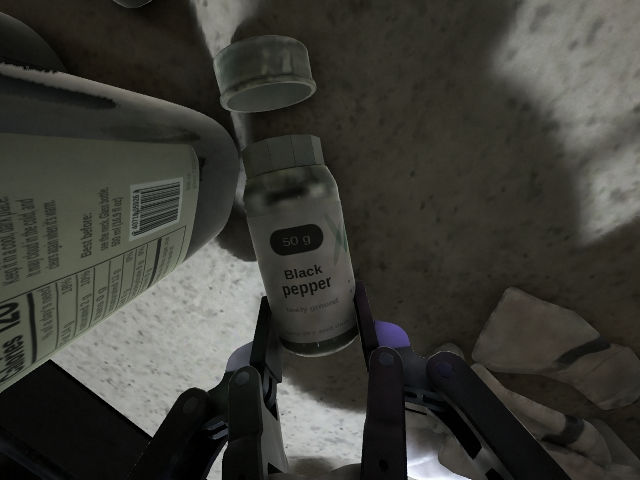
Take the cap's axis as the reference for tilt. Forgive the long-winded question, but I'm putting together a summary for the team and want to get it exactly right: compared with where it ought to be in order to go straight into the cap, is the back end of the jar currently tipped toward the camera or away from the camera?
Toward
